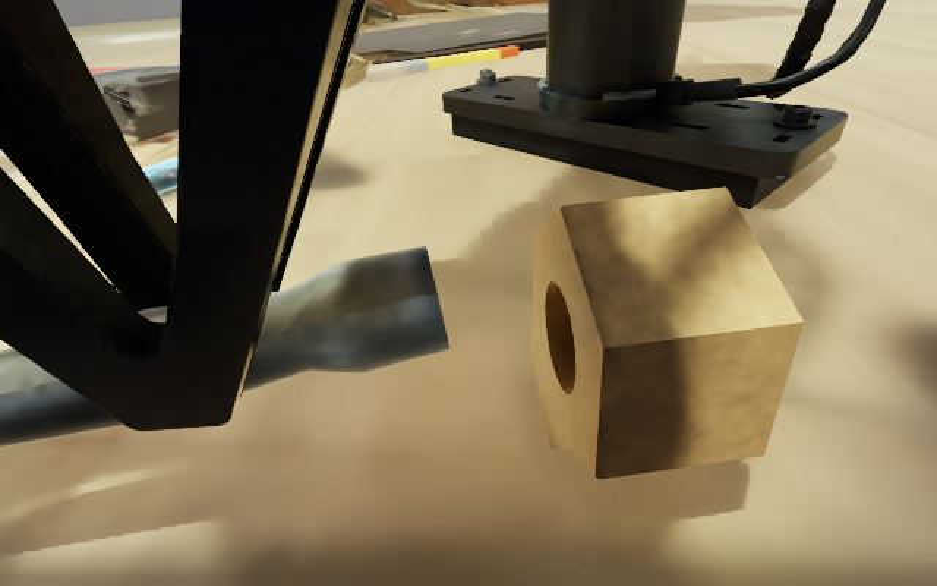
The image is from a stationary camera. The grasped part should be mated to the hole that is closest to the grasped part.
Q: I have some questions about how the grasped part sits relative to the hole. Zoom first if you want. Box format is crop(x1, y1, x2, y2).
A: crop(150, 50, 620, 520)
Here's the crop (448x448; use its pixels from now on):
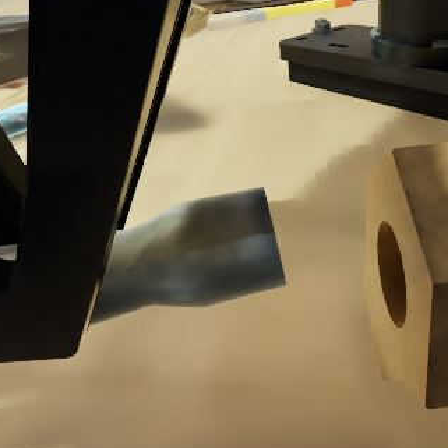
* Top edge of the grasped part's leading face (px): (263, 186)
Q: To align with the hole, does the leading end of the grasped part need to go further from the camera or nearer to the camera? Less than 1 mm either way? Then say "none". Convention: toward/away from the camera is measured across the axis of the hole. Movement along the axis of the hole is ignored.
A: Further
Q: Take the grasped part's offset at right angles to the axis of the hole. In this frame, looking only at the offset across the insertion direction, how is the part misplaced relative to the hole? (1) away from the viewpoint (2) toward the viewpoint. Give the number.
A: 2
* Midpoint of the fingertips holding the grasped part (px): (50, 312)
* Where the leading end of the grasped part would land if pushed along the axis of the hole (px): (390, 222)
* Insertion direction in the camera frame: [0.99, -0.12, 0.05]
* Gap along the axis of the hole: 20 mm
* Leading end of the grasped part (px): (275, 236)
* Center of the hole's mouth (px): (390, 273)
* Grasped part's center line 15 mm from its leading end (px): (185, 256)
